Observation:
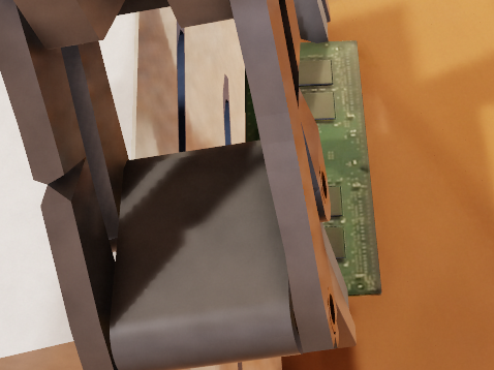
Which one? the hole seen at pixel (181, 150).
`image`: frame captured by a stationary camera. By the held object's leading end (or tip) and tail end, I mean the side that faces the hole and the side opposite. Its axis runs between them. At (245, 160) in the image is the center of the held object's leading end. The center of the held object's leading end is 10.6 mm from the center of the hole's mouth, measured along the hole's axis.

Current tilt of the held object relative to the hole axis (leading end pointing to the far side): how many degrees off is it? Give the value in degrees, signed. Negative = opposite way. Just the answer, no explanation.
-12

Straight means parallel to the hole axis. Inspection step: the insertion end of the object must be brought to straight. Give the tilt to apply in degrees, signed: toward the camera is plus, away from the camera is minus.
-12°

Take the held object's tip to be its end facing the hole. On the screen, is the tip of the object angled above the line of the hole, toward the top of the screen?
Yes

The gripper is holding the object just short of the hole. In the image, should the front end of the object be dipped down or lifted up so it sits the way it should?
down

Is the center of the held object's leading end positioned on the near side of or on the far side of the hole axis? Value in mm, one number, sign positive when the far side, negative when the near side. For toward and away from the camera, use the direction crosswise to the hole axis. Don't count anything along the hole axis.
10

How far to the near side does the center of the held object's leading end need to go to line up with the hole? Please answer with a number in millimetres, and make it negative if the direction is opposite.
10

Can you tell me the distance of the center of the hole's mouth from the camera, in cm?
20.3 cm

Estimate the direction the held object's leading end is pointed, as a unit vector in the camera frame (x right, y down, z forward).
[-1.00, 0.04, -0.06]

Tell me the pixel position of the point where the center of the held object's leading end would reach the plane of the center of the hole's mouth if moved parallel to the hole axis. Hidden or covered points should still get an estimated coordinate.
(202, 171)

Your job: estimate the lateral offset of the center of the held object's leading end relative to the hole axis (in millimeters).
12
